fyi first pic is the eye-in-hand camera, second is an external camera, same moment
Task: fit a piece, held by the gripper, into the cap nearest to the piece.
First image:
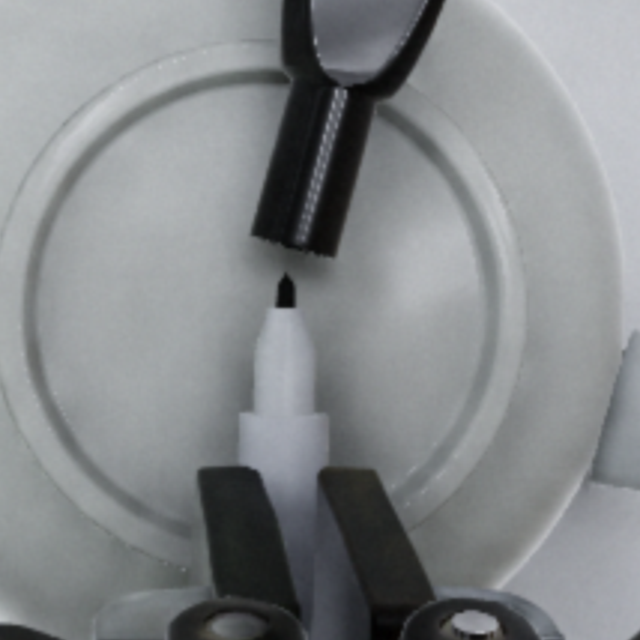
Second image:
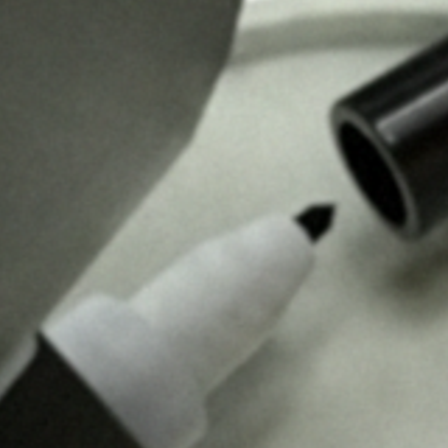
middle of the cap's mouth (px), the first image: (292, 248)
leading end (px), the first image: (286, 272)
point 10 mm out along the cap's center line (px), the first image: (268, 334)
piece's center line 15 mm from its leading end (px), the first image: (284, 405)
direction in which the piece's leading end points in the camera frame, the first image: [0.01, -1.00, -0.01]
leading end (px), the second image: (337, 202)
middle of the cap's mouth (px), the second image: (372, 173)
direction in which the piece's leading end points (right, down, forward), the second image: [0.61, -0.47, 0.64]
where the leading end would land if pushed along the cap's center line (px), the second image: (375, 179)
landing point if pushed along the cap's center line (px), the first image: (292, 248)
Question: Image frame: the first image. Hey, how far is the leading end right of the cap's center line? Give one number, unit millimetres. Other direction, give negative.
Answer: 0.0
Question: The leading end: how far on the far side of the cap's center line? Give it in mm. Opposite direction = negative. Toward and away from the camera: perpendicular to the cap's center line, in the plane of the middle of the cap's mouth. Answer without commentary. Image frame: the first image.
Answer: 0.4
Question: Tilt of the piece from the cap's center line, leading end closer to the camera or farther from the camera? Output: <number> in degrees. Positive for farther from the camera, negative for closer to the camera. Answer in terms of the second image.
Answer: 12.3
